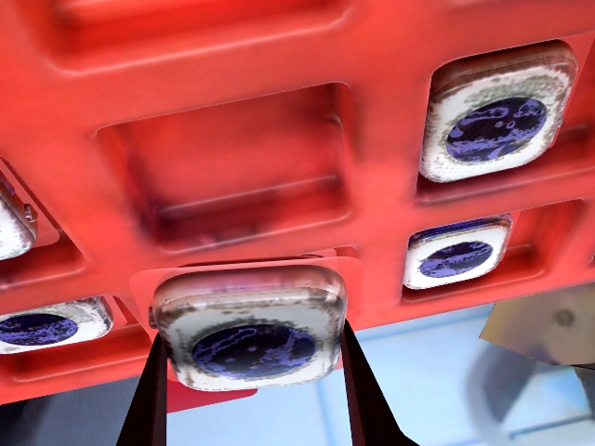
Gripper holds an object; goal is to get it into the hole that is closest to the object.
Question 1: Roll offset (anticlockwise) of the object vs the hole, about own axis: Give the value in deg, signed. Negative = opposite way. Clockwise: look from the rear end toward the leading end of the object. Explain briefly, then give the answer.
Across its leading end, its midline runs from (162, 317) to (341, 304)
Matched to the hole, that would run from (164, 321) to (341, 300)
So it's rolled about 6° clockwise
Final answer: -6
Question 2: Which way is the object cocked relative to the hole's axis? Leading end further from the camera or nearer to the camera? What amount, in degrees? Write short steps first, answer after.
If it were straight, the object would be seen about 67° from end-on
It's seen about 61° from end-on
Its rear end leans 67 - 61 = 6° nearer to the camera, so its leading end points further from the camera
Final answer: Further, 6°
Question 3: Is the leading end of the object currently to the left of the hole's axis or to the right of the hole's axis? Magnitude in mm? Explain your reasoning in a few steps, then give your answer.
Leading end at (252, 310), hole at (241, 180)
Gap along the axis ≈ 34.0 mm
Pushed straight in, it lands at (230, 183)
Its miss has a component of 10.7 px to the left
Scale that way ≈ 4.12 px/mm
Offset = 10.7 / 4.12 = 2.6 mm
Final answer: Left, 2.6 mm
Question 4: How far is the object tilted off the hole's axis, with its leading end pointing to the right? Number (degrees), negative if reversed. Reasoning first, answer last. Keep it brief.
Leading end at (252, 310)
10 mm back along its center line: (255, 353)
If it were straight, that would be at (260, 354)
The difference has a component of 5.0 px to the left
At about 4.79 px/mm, that's 5.0 / 4.79 = 1.0 mm
Its rear end leans asin(1.0 / 10) = 6° that way, so its leading end points to the right
Final answer: 6
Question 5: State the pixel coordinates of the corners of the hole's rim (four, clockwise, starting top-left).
(80, 133), (358, 76), (357, 215), (154, 257)
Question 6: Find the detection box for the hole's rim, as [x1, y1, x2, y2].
[80, 76, 358, 257]
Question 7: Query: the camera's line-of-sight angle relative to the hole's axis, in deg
56°
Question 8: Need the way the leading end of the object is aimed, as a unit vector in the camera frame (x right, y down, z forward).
[-0.09, -0.81, 0.59]
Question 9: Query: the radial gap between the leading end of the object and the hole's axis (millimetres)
2.6 mm
